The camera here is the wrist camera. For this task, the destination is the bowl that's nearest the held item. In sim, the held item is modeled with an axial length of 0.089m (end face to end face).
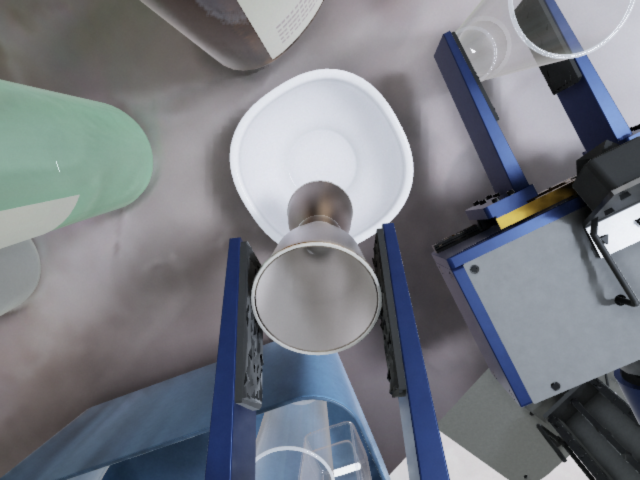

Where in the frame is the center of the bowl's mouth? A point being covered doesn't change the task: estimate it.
(321, 167)
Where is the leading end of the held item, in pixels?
(320, 212)
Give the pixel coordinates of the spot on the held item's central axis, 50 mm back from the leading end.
(320, 252)
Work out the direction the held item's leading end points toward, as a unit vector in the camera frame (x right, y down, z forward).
[0.00, -0.40, 0.92]
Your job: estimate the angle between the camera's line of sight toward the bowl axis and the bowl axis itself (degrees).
3 degrees
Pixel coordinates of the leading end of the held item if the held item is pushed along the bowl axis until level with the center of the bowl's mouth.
(320, 205)
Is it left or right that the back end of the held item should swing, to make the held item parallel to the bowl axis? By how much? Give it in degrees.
Left, 1 degree
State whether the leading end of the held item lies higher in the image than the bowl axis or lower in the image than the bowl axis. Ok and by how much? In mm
Lower, 22.2 mm
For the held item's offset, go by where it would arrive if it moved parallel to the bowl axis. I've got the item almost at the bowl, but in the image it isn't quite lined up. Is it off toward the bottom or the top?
bottom
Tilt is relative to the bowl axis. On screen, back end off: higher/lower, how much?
Lower, 10°
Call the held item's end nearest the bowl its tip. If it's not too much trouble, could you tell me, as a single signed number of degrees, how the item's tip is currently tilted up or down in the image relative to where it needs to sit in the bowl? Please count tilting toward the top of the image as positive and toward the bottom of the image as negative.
+10°
